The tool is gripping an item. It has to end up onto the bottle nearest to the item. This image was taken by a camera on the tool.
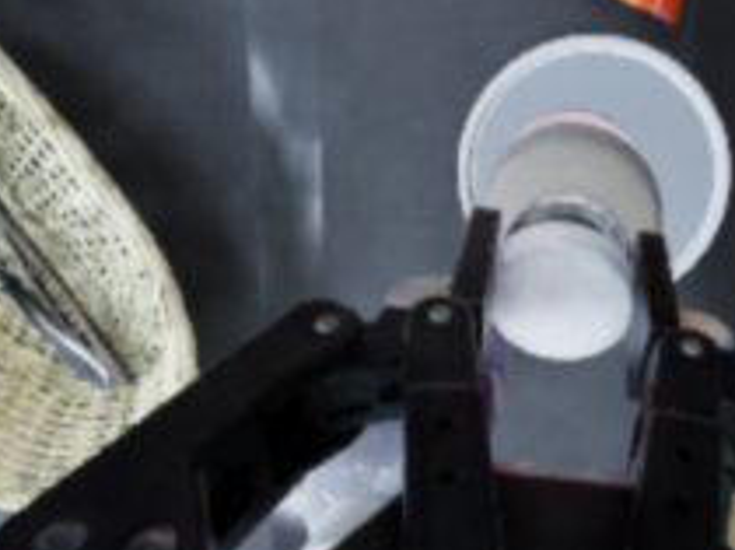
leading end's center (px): (562, 281)
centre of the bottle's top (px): (565, 265)
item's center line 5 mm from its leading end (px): (560, 295)
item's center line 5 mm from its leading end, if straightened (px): (561, 288)
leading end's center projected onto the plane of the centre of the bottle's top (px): (564, 265)

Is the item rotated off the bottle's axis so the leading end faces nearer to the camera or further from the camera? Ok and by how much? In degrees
23.4° nearer

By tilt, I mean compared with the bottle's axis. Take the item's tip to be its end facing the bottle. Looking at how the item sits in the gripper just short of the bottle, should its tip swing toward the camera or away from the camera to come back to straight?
Its tip should swing 23.4° away from the camera.

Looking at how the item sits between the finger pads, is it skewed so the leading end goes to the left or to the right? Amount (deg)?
2.7° right

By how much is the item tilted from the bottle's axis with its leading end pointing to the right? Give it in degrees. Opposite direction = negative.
0.1

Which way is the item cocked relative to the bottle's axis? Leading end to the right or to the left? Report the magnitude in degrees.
0.1° right
